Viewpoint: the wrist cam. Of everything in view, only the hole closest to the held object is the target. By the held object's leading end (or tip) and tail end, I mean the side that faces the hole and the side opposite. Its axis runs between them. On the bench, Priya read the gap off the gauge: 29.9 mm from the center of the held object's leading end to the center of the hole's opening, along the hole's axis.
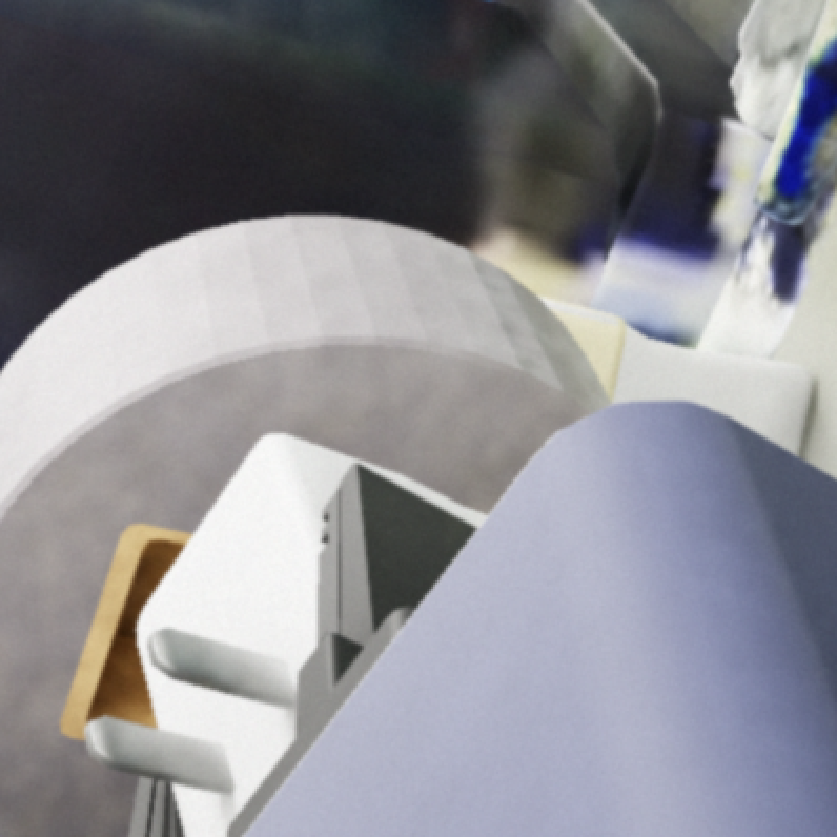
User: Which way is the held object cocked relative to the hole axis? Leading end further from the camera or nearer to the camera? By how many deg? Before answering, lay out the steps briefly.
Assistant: If it were straight, the held object would be seen about 36° from end-on
It's seen about 46° from end-on
Its tail end leans 46 - 36 = 10° further from the camera, so its leading end points nearer to the camera
So: 10° nearer
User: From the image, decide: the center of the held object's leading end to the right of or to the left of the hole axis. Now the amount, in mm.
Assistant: 13.5 mm right
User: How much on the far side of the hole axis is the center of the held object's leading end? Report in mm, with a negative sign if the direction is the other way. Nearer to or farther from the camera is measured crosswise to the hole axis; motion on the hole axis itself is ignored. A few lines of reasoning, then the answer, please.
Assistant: Leading end at [410, 589], hole at [327, 674]
Gap along the axis ≈ 29.9 mm
Pushed straight in, it lands at [374, 466]
Its miss has a component of 189.6 px nearer to the camera
Scale that way ≈ 5.82 px/mm
Offset = 189.6 / 5.82 = 32.6 mm
So: -32.6
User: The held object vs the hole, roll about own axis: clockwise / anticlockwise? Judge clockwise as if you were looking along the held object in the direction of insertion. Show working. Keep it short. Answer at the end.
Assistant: Across its leading end, its midline runs from [343, 678] to [480, 497]
Matched to the hole, that would run from [367, 682] to [455, 491]
So it's rolled about 13° clockwise
So: clockwise
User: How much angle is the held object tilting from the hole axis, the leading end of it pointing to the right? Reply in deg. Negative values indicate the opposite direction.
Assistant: -5
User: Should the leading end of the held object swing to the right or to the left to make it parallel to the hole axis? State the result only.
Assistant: right
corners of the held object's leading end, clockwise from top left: [265, 421], [667, 563], [530, 730], [129, 618]
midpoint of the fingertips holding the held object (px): [305, 647]
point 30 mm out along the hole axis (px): [356, 812]
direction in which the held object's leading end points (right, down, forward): [-0.28, -0.55, 0.79]
